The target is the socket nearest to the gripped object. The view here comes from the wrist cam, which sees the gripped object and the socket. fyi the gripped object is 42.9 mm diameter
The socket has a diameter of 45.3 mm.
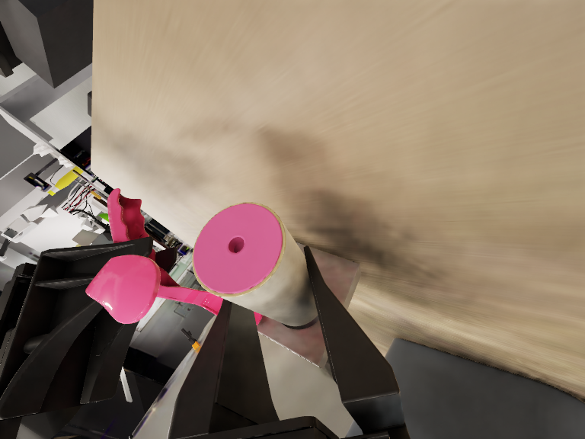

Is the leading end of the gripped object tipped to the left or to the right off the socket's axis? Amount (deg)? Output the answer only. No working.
0.9° right

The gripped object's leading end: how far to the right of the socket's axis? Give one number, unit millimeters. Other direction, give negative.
3.4

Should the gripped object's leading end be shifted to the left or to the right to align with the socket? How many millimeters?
3.4 mm left

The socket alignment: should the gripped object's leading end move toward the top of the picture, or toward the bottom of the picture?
Up

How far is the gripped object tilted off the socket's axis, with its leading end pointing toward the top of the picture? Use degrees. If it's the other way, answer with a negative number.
6.3

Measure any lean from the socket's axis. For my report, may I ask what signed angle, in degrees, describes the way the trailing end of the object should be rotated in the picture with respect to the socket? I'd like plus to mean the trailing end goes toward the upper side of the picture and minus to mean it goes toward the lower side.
+6.3°

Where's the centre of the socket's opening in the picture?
[299, 300]

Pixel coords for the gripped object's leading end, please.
[296, 295]

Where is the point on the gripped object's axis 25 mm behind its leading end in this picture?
[286, 287]

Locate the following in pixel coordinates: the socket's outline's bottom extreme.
[299, 329]

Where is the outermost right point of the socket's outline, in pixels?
[326, 298]

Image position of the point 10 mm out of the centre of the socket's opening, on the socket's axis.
[296, 296]

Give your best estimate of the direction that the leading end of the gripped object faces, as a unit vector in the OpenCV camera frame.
[0.27, 0.46, 0.85]

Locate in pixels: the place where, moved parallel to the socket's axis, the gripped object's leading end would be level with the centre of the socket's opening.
[303, 305]

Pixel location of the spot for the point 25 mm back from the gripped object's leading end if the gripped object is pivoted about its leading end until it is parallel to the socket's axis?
[287, 283]

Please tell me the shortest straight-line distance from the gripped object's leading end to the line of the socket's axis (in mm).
5.2
